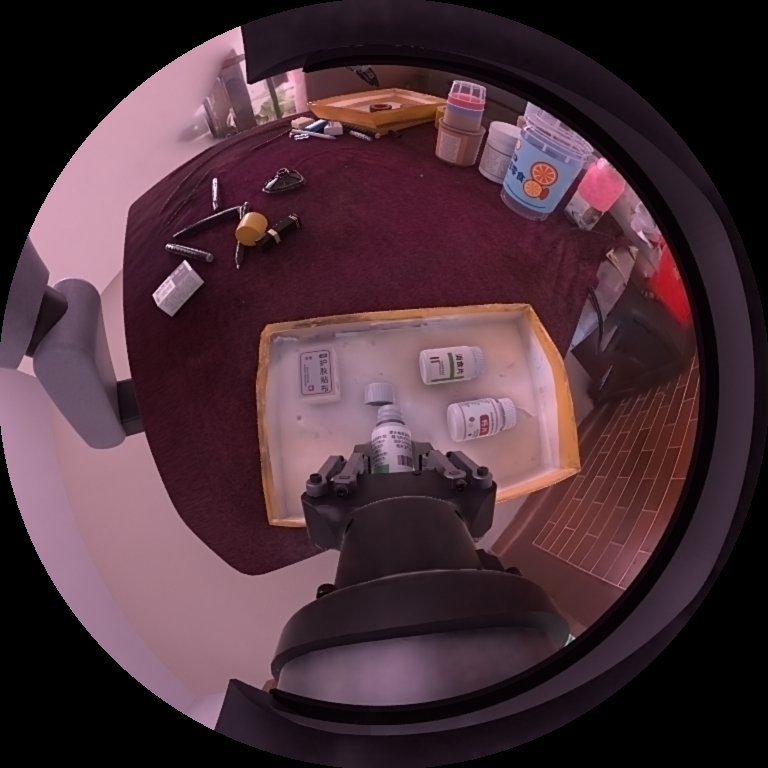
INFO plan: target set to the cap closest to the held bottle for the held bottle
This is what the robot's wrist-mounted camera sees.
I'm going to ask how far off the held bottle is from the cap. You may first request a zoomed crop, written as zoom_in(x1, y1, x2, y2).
zoom_in(350, 390, 450, 490)
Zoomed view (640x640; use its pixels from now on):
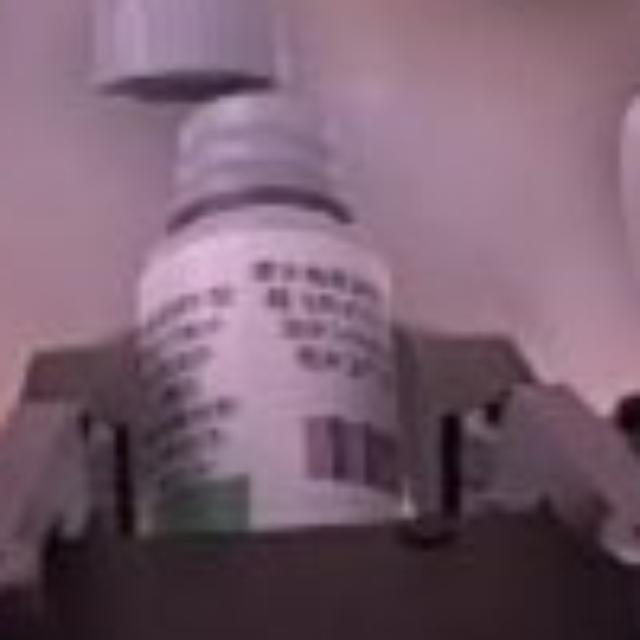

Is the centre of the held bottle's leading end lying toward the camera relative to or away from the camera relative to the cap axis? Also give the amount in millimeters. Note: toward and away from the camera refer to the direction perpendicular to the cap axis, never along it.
Hard to tell from this view: probably between 23.0 mm toward and 1.0 mm away. A closer look or another angle would help.

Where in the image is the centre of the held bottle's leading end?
(255,134)

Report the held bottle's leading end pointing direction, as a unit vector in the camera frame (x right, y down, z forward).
[-0.03, -0.79, 0.61]

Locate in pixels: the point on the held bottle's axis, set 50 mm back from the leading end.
(272,466)

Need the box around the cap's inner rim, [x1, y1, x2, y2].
[102, 71, 277, 101]

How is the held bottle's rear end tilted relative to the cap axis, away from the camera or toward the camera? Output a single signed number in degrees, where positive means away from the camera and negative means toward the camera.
-24

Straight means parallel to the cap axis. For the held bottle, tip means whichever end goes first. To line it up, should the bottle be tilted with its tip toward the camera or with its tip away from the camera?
Tilt it 24° with its tip toward the camera.

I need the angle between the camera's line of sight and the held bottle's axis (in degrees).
58°

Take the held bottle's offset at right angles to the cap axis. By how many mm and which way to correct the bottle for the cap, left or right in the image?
9.2 mm left

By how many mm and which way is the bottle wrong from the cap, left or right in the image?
9.2 mm right

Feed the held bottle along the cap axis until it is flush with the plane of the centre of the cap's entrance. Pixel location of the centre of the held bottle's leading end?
(253,77)

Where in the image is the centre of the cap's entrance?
(190,87)

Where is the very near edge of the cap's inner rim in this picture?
(187,71)
